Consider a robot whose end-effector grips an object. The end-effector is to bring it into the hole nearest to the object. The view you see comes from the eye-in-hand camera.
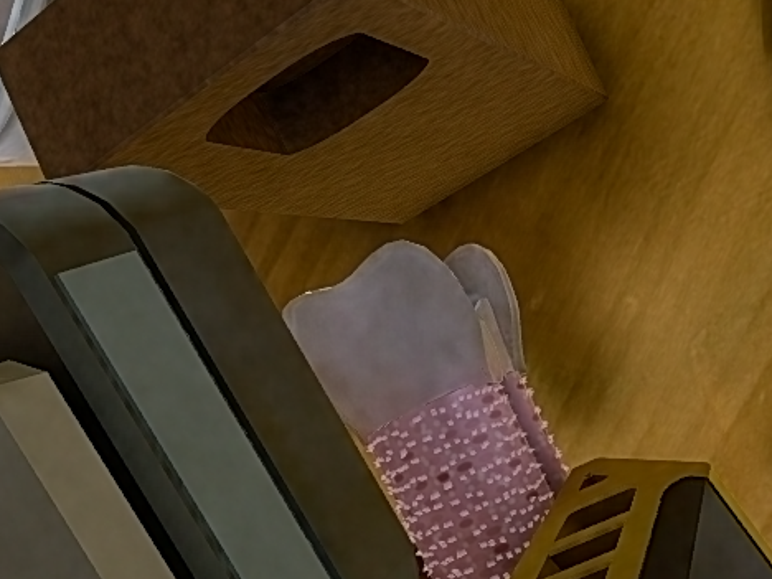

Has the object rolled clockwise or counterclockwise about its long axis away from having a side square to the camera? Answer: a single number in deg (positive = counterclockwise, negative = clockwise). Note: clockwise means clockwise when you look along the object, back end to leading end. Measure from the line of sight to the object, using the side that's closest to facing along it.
23

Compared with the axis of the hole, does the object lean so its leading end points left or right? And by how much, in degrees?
0 degrees

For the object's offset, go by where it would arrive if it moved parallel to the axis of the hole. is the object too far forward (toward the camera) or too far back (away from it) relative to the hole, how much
too far back, 2.0 mm

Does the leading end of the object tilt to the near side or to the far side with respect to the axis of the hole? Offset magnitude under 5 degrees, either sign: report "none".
none

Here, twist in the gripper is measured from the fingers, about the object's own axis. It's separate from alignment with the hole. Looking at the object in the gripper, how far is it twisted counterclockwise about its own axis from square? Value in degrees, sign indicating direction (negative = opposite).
-1

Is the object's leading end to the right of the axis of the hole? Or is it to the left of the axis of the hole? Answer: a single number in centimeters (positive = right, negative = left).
-0.24

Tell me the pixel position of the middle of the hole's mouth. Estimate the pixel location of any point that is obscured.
(320, 99)

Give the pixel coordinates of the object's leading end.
(381, 270)

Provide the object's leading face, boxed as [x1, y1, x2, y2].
[271, 231, 480, 307]

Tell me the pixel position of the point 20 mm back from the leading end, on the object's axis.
(437, 389)

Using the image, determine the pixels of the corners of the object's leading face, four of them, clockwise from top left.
(271, 307), (398, 231), (480, 237), (367, 302)

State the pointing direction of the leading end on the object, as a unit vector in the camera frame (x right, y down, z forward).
[-0.42, -0.91, 0.05]

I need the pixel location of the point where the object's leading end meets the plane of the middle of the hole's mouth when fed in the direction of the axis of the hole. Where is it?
(307, 110)
